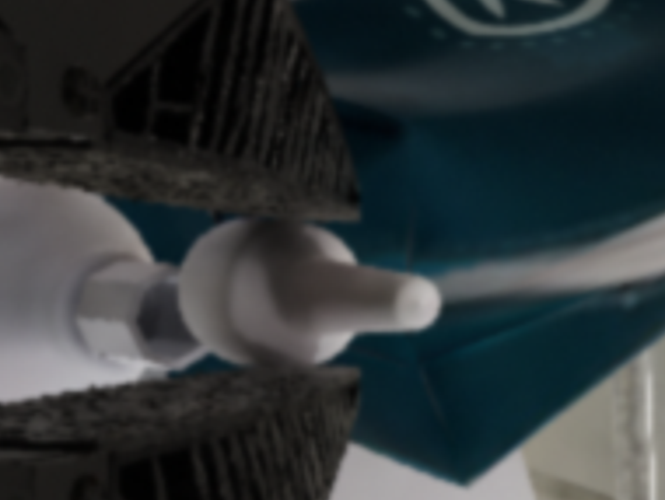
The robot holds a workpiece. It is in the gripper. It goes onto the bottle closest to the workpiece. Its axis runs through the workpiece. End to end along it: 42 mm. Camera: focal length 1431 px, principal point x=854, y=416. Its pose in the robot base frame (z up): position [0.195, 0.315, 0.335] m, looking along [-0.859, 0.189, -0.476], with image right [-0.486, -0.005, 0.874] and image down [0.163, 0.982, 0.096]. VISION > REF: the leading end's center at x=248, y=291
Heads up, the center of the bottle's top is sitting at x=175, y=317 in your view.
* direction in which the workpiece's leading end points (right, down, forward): [-0.74, -0.09, 0.66]
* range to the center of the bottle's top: 22.0 cm
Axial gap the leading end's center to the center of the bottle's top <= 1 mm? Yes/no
no
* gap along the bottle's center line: 15 mm
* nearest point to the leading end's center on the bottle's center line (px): x=249, y=325
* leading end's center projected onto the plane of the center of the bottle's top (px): x=174, y=285
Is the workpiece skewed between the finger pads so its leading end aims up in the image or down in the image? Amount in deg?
0°
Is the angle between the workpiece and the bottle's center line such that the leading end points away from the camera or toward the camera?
away
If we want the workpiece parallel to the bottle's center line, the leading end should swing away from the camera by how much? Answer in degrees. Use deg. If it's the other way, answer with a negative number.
-13
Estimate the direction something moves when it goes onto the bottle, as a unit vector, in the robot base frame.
[0.00, 0.00, -1.00]
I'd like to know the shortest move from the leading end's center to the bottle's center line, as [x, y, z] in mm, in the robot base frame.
[0.3, 4.4, 0.0]
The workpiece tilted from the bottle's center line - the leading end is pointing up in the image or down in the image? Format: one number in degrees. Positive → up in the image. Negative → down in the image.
0
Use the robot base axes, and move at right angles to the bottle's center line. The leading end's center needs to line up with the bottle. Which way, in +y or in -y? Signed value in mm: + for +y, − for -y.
4
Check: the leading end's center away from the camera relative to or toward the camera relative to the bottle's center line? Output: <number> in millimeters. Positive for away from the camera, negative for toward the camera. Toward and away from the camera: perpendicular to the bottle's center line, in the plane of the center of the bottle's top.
0
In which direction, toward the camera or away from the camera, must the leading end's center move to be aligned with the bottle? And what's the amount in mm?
0 mm
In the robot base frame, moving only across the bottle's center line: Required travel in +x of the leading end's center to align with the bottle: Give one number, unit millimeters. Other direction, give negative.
0
